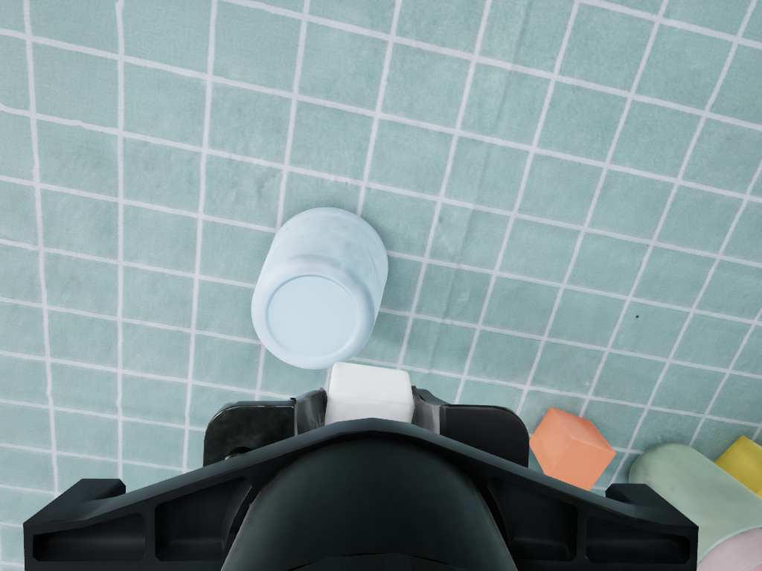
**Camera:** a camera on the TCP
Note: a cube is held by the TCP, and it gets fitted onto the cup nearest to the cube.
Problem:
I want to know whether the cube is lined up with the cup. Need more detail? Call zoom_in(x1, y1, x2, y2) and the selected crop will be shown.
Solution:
zoom_in(150, 171, 550, 571)
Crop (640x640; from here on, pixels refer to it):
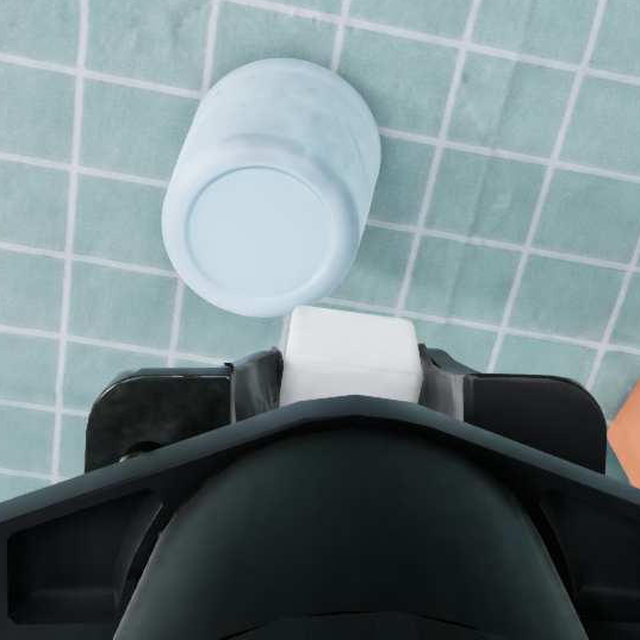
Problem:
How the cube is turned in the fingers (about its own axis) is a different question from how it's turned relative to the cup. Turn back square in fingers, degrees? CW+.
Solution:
-8°
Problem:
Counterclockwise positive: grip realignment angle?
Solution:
+8°
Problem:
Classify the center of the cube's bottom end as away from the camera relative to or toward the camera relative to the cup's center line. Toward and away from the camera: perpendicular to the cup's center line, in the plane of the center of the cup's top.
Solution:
Away
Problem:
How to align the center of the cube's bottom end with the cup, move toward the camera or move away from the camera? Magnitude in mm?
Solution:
Toward, 28.5 mm
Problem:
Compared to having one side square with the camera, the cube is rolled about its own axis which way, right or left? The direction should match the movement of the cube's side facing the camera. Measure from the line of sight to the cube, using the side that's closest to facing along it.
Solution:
Right
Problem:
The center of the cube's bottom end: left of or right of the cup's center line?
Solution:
Right
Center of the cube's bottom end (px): (345, 361)
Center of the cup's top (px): (259, 235)
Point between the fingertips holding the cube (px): (344, 392)
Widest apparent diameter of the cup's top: 191 px
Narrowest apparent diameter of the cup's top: 173 px
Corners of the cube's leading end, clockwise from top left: (295, 301), (414, 317), (392, 418), (279, 404)
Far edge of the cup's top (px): (250, 318)
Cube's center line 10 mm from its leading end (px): (345, 383)
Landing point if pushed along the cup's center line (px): (345, 333)
